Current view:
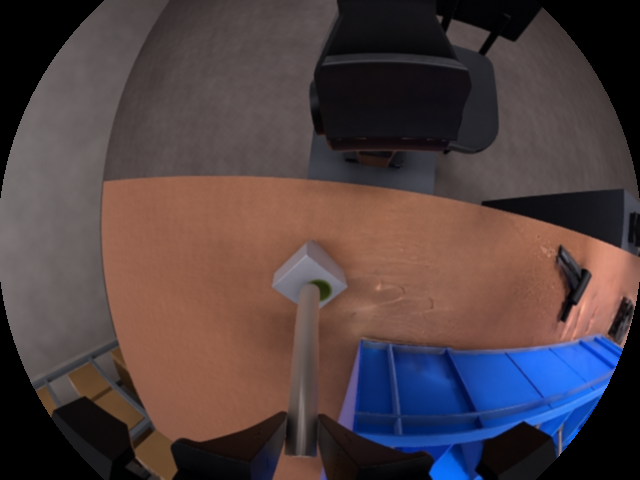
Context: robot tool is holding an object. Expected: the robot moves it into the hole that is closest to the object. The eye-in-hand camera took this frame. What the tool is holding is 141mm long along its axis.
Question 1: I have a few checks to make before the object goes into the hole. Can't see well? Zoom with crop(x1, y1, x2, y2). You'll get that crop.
crop(240, 240, 350, 350)
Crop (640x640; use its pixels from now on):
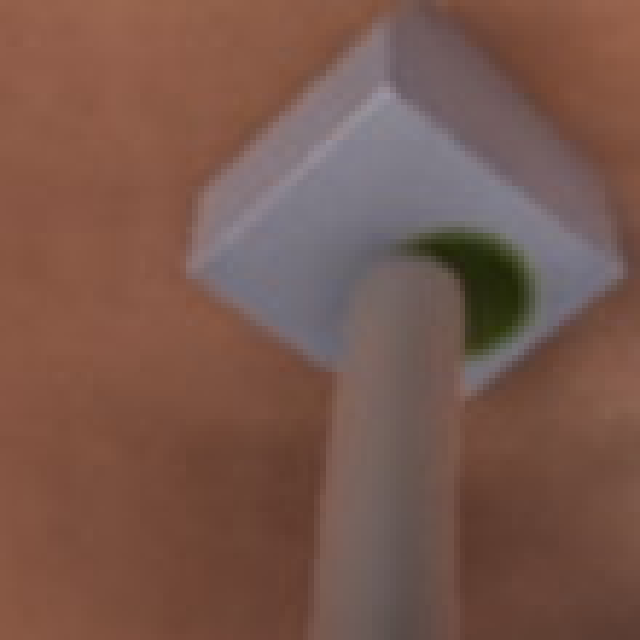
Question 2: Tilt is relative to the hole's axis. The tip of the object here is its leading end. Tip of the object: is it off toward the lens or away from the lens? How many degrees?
Toward the lens, 6°
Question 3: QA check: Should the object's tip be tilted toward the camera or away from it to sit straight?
The tip should be tilted 6° away from the camera.
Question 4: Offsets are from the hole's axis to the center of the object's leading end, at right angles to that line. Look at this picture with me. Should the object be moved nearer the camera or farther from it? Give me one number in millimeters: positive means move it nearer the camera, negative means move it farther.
-8.4 mm
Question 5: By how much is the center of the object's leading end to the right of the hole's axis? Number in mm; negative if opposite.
-7.5
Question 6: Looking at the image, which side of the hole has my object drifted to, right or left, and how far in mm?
Left, 7.5 mm
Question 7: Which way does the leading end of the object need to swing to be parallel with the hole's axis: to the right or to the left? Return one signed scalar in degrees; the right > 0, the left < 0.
-5
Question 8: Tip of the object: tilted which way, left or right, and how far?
5° to the right
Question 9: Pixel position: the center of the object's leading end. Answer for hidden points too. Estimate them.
[407, 289]
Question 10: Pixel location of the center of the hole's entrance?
[454, 297]
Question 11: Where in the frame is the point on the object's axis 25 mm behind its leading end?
[400, 411]
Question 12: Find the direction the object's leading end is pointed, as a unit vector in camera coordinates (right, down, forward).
[0.01, -0.54, 0.84]
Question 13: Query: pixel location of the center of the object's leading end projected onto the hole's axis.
[457, 326]
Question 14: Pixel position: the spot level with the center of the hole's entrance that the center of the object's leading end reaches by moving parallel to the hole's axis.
[406, 260]
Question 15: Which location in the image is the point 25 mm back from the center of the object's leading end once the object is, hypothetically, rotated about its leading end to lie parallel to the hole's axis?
[413, 397]
